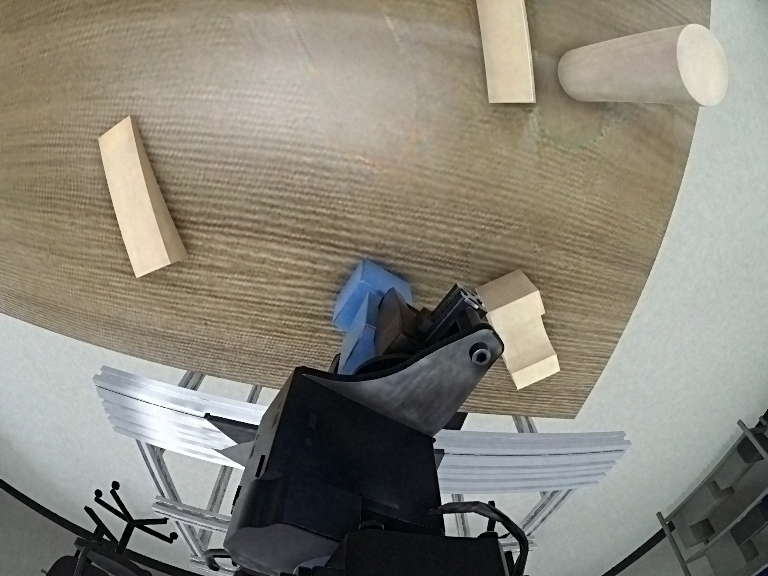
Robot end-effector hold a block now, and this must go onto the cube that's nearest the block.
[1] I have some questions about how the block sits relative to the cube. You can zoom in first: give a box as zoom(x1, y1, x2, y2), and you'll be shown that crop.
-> zoom(320, 260, 490, 430)
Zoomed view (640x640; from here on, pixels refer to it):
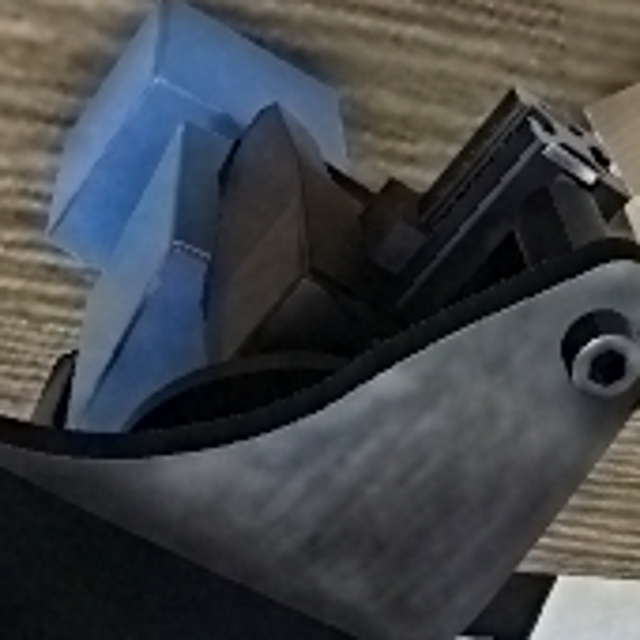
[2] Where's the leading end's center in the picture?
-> (237,260)
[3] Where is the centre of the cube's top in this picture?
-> (196,215)
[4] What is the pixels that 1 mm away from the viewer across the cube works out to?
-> 6.6
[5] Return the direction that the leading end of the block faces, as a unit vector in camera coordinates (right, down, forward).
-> [0.00, -0.42, 0.91]
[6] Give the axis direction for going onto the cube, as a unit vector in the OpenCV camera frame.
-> [-0.01, -0.44, 0.90]
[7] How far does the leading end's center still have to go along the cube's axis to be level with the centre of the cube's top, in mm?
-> 10.7 mm
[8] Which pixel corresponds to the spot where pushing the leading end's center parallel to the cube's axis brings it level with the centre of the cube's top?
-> (236,216)
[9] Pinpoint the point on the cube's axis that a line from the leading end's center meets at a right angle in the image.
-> (194,259)
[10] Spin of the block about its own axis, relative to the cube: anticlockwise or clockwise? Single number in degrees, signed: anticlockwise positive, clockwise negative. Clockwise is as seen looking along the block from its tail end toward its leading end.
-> +6
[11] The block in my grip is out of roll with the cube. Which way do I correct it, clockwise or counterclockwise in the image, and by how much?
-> Clockwise, by 6°.
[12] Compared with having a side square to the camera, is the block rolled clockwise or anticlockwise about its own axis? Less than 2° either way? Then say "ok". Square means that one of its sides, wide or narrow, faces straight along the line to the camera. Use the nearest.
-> Clockwise
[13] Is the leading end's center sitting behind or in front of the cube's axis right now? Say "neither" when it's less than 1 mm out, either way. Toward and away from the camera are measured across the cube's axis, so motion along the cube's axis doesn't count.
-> neither
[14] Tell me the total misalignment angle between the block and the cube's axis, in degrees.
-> 2
